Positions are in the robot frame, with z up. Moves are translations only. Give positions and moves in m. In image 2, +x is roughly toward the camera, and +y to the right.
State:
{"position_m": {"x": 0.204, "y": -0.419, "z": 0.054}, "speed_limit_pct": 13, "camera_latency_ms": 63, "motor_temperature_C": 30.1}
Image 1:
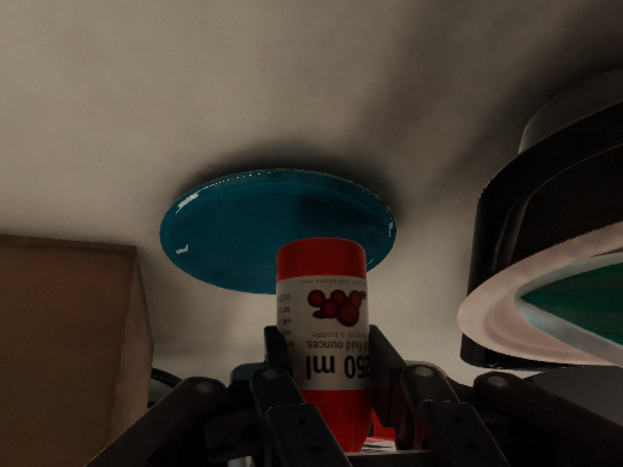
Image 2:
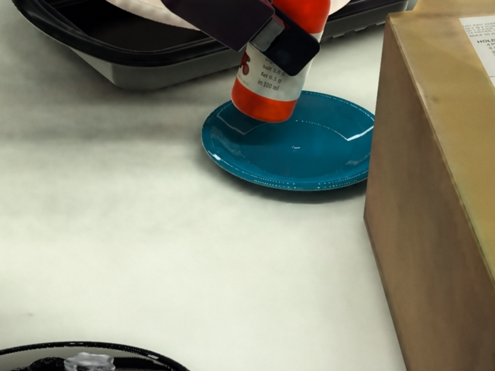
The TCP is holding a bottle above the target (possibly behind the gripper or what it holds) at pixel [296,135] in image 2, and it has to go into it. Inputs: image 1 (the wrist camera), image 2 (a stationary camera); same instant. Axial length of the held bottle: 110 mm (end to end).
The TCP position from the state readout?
{"x": 0.204, "y": -0.419, "z": 0.054}
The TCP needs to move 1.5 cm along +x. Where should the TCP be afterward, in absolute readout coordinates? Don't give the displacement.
{"x": 0.219, "y": -0.419, "z": 0.054}
